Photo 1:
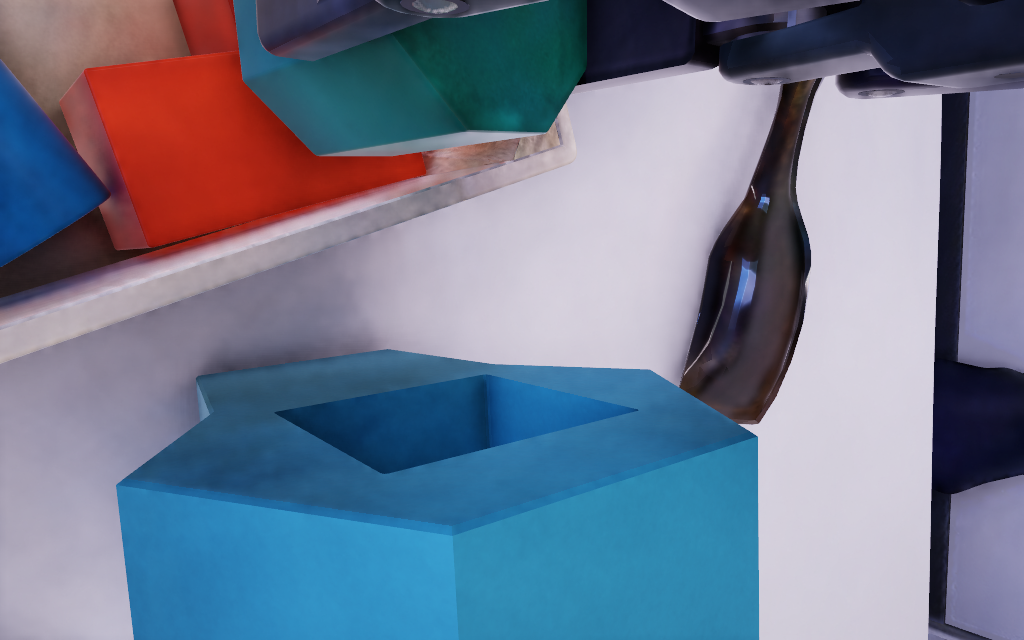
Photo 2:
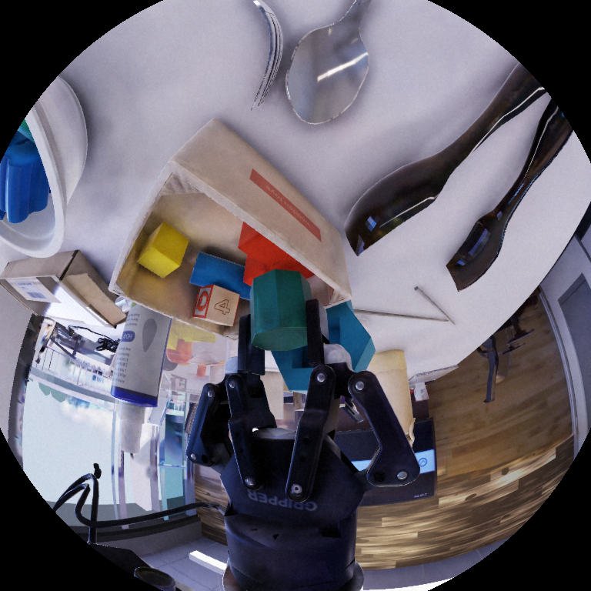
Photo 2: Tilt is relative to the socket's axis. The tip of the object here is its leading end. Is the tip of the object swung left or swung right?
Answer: It's swung right.
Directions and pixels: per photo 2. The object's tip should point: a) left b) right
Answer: a
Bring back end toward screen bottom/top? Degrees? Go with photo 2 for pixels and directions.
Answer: Toward screen top, 2.0°
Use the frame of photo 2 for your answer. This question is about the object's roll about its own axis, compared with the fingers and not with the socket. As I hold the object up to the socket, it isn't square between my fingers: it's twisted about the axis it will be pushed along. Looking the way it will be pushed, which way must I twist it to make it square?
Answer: Clockwise
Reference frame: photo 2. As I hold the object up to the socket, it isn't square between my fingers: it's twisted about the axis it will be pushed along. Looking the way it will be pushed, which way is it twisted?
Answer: Counterclockwise
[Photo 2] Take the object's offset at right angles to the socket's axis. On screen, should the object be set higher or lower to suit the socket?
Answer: lower
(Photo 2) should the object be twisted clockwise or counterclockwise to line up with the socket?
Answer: clockwise
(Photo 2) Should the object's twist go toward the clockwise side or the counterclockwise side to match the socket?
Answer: clockwise
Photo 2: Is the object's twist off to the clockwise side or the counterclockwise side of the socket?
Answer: counterclockwise
